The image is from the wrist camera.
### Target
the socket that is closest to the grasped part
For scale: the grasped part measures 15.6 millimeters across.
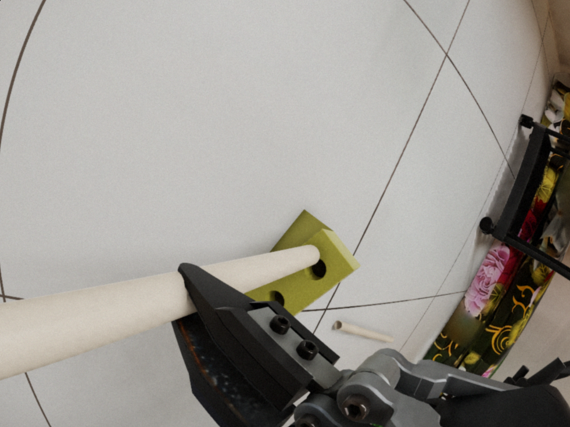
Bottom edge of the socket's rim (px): [317, 280]

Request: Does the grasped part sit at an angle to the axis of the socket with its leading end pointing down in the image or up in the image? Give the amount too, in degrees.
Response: Up, 4.1°

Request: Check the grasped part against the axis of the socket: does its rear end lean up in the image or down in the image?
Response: Down
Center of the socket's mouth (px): [315, 269]
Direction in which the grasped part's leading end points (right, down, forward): [0.26, -0.02, 0.96]

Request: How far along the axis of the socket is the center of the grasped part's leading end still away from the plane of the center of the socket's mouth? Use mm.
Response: Hard to tell at this size: roughly 0 to 19 mm. A closer look would settle it.

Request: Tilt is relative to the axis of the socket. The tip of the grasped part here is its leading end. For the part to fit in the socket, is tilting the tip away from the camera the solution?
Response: Yes
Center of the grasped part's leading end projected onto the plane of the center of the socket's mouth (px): [311, 254]
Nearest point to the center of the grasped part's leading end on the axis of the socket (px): [313, 269]

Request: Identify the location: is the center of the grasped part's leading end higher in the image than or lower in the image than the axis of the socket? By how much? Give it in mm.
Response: Higher, 11.3 mm

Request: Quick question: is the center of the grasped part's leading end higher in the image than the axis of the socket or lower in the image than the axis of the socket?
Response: Higher
